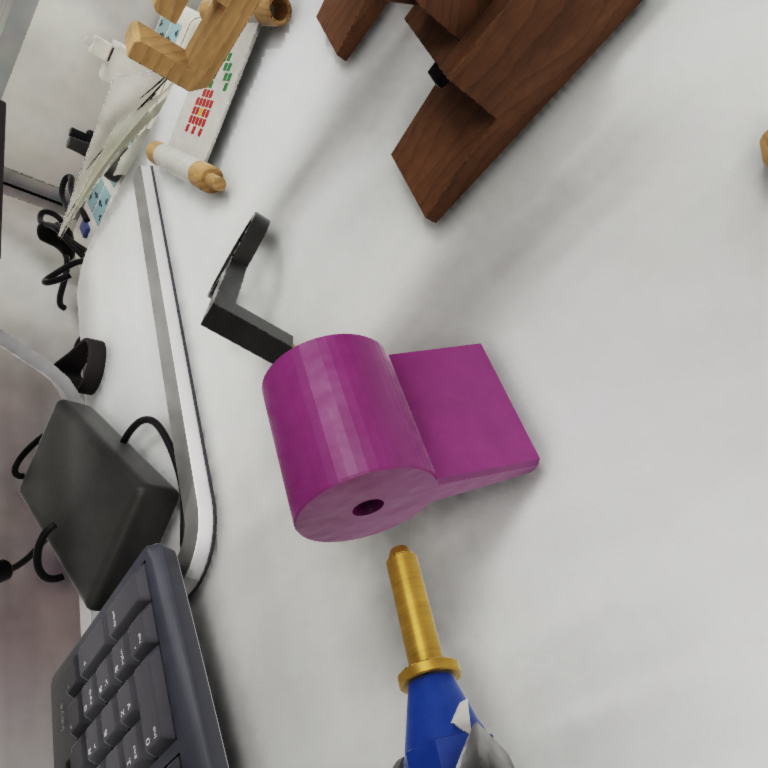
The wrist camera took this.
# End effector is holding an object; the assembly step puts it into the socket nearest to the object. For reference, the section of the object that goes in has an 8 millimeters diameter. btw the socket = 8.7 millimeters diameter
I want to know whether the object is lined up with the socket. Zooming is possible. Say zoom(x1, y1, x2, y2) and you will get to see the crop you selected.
zoom(300, 460, 540, 700)
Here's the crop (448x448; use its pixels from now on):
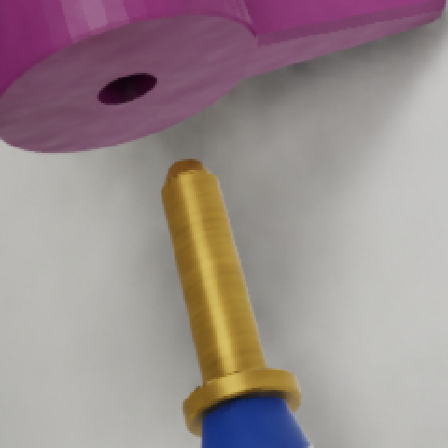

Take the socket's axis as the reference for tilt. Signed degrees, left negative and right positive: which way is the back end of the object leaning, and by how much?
-4.5°

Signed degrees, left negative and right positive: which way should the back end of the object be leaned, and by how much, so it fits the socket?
+4.5°

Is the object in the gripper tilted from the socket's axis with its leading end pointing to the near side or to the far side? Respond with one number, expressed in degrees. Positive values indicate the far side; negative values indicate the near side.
9.9

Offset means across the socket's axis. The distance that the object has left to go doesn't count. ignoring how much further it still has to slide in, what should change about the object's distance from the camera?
make it closer

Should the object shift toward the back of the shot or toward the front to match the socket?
Toward the front
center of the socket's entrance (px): [127, 89]
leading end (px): [184, 166]
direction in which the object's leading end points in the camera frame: [-0.20, -0.70, 0.69]
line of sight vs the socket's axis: 66.5°
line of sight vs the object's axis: 60.9°
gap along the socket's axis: 12.5 mm
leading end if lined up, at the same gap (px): [153, 171]
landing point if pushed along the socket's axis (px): [157, 85]
